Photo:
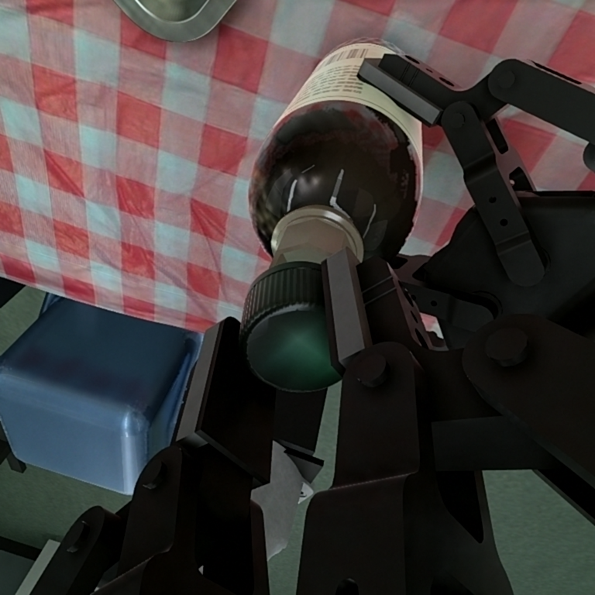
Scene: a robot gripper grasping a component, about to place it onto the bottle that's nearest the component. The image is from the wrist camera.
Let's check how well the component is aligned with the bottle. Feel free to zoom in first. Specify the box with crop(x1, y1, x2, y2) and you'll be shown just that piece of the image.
crop(200, 200, 390, 390)
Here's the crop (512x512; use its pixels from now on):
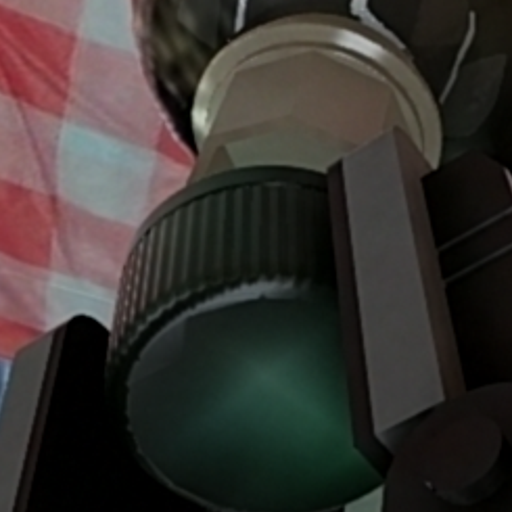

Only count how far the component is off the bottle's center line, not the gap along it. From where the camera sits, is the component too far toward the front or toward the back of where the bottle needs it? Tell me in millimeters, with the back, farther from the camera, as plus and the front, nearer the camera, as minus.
+1 mm

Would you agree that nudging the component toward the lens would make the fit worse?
No

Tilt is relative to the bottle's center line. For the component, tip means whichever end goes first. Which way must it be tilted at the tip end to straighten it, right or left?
right

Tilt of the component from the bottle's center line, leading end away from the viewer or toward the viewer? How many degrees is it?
6° away
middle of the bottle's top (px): (289, 214)
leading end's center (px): (270, 292)
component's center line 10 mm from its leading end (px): (270, 357)
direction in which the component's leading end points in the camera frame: [0.01, -0.58, 0.82]
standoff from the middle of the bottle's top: 12 mm
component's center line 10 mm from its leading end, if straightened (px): (249, 360)
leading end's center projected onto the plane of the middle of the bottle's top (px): (292, 222)
